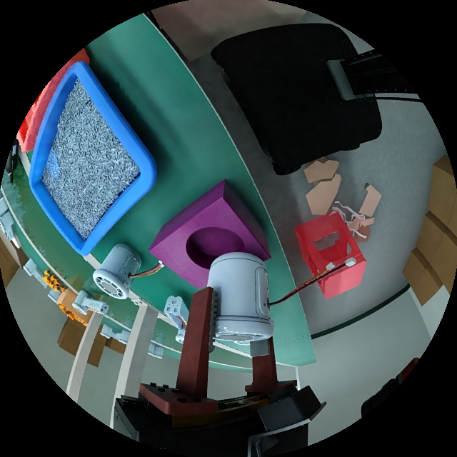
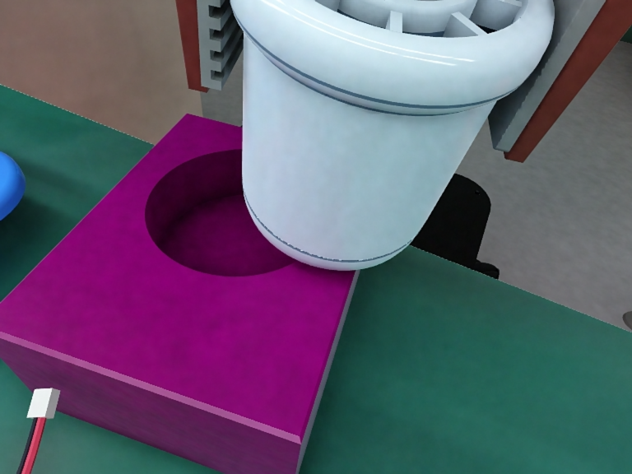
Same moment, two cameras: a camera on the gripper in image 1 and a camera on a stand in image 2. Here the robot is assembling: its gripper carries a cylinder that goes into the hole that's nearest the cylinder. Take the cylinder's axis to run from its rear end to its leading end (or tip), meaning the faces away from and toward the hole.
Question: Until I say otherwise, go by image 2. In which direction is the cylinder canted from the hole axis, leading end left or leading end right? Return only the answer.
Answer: left
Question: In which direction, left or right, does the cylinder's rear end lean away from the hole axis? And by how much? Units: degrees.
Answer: right, 3 degrees
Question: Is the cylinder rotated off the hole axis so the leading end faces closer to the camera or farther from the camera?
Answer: farther
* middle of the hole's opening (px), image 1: [215, 251]
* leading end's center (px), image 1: [238, 267]
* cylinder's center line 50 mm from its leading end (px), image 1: [236, 320]
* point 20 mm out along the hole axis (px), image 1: [212, 268]
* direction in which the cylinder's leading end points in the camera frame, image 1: [0.07, -0.69, 0.72]
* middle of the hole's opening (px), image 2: [240, 203]
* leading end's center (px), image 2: [332, 199]
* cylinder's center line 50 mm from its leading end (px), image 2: [378, 35]
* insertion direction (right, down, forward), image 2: [-0.09, 0.68, 0.73]
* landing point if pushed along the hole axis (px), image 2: [331, 209]
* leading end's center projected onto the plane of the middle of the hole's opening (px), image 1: [238, 263]
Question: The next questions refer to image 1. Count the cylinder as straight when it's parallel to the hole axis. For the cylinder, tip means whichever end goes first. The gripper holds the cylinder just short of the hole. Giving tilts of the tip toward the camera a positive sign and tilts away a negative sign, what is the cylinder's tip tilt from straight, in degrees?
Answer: +9°
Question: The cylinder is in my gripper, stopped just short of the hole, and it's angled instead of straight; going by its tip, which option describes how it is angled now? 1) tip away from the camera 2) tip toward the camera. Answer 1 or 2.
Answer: 2
